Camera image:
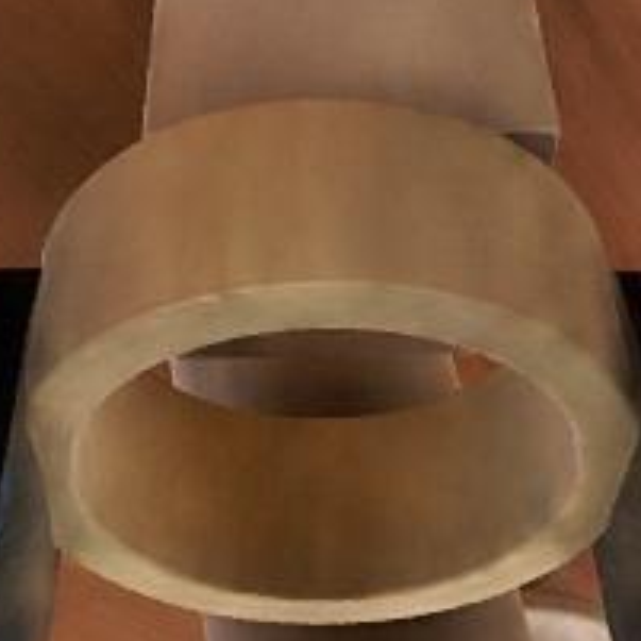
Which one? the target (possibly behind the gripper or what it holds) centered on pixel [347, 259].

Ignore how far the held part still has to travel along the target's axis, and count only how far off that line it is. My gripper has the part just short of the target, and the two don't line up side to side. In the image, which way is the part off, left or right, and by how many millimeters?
Left, 1.9 mm
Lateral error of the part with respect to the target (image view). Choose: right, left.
Left
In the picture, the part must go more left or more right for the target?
More right
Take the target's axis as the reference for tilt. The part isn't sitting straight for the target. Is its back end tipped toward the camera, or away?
Toward
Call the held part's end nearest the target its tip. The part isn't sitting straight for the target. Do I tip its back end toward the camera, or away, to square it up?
Away
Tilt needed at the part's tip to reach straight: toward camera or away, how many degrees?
Toward, 4°
